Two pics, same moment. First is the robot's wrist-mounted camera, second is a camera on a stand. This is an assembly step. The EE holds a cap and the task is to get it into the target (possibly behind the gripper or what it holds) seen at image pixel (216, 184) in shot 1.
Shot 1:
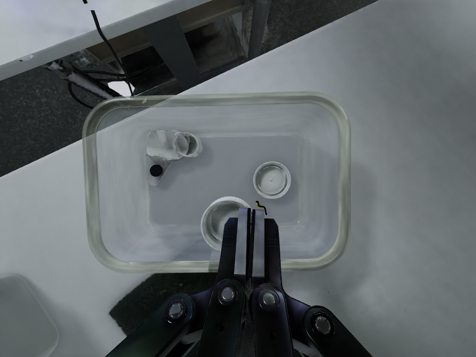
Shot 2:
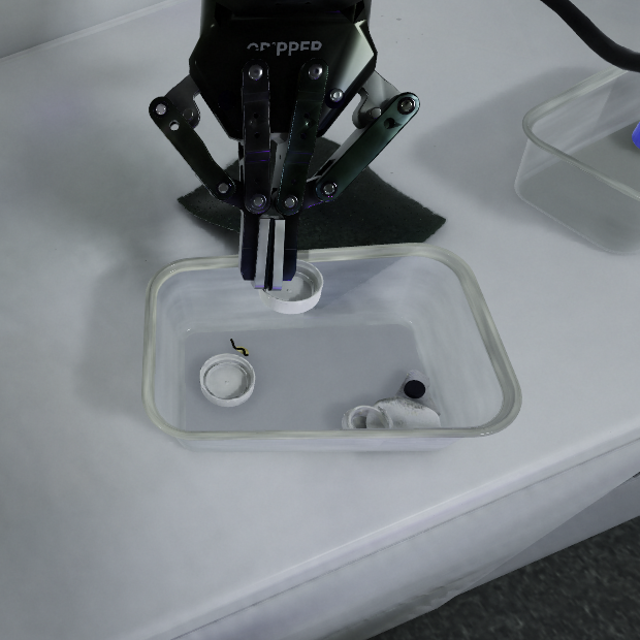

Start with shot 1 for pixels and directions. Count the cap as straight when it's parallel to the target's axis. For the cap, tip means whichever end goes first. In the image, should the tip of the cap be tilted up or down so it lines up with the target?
down
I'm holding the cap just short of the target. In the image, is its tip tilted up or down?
Up
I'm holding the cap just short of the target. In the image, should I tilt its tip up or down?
Down
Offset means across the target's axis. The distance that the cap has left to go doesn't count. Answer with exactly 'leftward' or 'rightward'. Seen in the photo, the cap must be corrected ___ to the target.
leftward
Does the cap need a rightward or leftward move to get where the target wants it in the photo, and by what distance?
Leftward, 9.0 mm
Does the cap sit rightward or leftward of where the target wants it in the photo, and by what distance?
Rightward, 9.0 mm
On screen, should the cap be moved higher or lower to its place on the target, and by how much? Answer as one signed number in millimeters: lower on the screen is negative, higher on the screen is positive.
+22.1 mm
